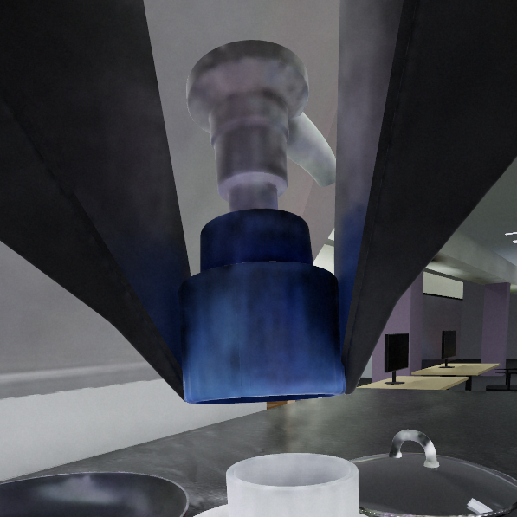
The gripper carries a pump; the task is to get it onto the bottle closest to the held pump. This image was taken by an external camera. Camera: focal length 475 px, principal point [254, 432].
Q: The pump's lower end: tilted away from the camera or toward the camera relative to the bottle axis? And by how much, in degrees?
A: Toward, 9.8 deg
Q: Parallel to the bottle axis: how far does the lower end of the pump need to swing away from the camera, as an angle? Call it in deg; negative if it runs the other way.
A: 9.8
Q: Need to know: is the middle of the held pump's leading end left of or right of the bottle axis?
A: Left
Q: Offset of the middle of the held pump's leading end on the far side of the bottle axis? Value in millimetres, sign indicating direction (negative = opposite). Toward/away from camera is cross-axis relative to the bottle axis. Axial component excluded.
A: -2.6
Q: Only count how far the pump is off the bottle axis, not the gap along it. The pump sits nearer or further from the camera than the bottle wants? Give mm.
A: Nearer, 2.6 mm.
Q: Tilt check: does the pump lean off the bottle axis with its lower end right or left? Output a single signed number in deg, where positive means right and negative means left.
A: 0.9
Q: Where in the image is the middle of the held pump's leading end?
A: [265, 399]
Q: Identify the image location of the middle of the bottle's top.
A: [291, 468]
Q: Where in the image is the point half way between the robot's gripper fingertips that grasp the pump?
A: [262, 373]
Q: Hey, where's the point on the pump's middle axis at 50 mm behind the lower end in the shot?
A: [250, 132]
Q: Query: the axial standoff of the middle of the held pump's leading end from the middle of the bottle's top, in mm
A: 14.5 mm
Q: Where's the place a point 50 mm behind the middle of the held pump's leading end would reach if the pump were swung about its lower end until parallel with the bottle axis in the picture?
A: [252, 106]
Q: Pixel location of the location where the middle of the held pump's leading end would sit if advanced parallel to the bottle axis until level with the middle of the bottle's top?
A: [268, 472]
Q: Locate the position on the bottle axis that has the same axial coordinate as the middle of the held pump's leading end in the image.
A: [288, 396]
